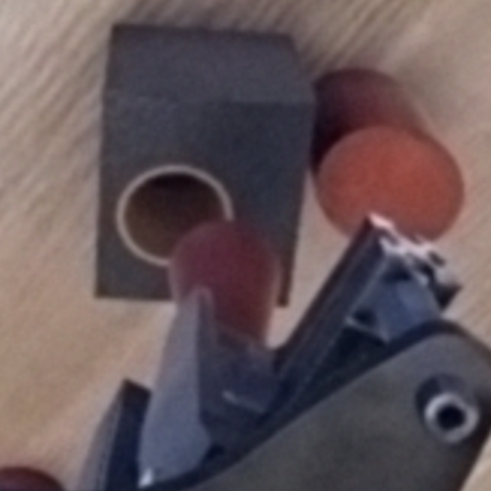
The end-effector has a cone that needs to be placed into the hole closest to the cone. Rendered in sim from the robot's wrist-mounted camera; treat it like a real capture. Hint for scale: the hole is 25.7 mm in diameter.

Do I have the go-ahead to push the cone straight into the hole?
Not yet. Swing the cone's back end 3° to the right and 10° further from the camera, pivoting on its leading end. Shift the cone 11 mm to the left and 2 mm further from the camera. Then guide it straight in.
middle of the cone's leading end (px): [224, 271]
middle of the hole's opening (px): [174, 217]
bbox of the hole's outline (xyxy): [123, 172, 225, 260]
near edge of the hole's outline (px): [170, 172]
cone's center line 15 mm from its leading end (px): [225, 302]
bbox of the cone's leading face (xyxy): [169, 219, 280, 323]
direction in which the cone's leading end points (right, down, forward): [0.04, -0.23, 0.97]
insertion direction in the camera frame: [-0.02, -0.39, 0.92]
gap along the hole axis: 29 mm
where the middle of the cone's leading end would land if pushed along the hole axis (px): [217, 206]
